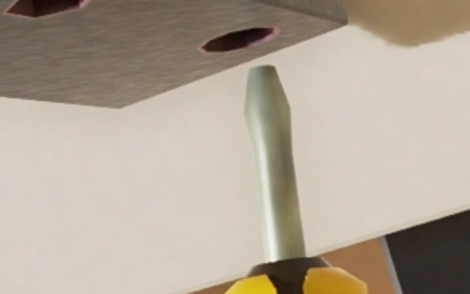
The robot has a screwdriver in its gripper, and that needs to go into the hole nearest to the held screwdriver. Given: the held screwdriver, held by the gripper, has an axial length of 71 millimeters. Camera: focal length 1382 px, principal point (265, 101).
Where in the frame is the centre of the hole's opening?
(239, 40)
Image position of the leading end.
(261, 68)
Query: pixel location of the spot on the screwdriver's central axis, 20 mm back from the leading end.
(285, 243)
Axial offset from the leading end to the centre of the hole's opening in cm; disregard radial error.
0.4 cm
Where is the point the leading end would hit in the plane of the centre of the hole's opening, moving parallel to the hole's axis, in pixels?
(253, 37)
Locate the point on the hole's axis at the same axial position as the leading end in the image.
(247, 72)
